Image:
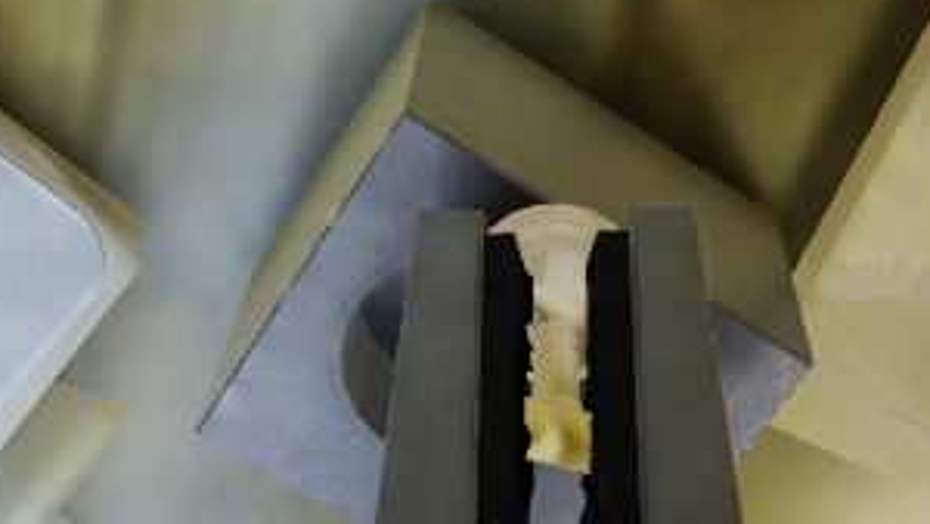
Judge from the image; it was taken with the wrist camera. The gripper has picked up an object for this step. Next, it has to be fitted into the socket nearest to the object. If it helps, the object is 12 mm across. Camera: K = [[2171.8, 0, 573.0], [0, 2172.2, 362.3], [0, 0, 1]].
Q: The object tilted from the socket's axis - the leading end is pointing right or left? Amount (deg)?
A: Left, 1°
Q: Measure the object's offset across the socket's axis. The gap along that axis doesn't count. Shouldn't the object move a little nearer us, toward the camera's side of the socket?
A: No
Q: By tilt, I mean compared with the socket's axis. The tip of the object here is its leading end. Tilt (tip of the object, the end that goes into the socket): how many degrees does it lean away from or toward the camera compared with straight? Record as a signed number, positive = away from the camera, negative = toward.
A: -5°
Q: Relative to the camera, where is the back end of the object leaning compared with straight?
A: Away from the camera
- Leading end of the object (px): (555, 283)
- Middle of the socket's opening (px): (451, 363)
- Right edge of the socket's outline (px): (563, 371)
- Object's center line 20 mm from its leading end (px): (556, 430)
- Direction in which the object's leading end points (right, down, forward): [-0.01, -0.48, 0.88]
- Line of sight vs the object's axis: 26°
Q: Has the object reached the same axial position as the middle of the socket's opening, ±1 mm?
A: Yes
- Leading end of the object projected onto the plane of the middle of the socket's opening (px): (555, 278)
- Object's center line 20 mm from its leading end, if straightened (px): (553, 404)
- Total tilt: 5°
